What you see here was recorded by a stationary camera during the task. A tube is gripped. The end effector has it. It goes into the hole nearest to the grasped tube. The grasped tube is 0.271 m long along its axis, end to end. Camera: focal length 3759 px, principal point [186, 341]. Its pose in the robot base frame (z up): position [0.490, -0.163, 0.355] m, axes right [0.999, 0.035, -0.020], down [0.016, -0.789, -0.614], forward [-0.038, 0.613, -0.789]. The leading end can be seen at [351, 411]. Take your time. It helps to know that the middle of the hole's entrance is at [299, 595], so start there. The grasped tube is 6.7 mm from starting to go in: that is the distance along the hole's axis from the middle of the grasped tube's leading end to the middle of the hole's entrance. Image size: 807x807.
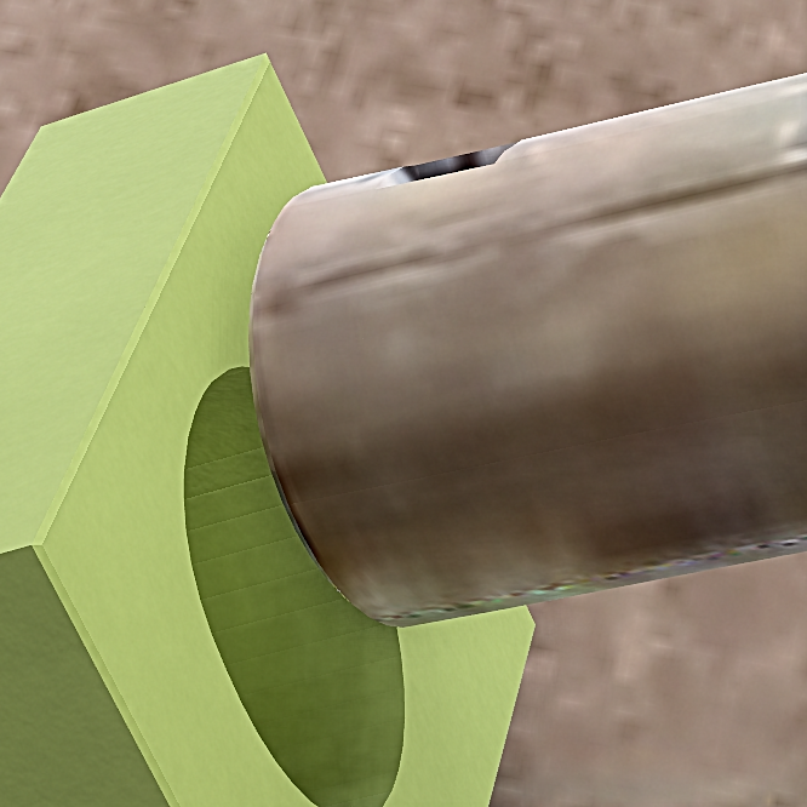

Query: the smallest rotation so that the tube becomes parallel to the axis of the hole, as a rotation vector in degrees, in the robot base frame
[-3, 1, 5]
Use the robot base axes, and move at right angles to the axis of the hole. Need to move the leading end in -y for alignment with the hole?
Yes
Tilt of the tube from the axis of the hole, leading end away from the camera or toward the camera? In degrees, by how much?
Away, 4°
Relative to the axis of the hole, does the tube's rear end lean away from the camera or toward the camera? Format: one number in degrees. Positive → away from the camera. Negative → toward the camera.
-4
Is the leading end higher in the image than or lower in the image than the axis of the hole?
Higher
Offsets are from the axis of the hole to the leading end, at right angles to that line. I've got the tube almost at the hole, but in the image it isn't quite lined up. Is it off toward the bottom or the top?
top
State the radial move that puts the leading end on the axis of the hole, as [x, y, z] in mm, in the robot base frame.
[-0.8, -30.6, 1.7]
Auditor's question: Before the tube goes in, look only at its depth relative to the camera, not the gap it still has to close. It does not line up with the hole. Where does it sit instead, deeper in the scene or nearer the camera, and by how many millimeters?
Deeper in the scene, 21 mm
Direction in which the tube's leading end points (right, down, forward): [-0.87, 0.19, 0.46]
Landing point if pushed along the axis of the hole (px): [309, 423]
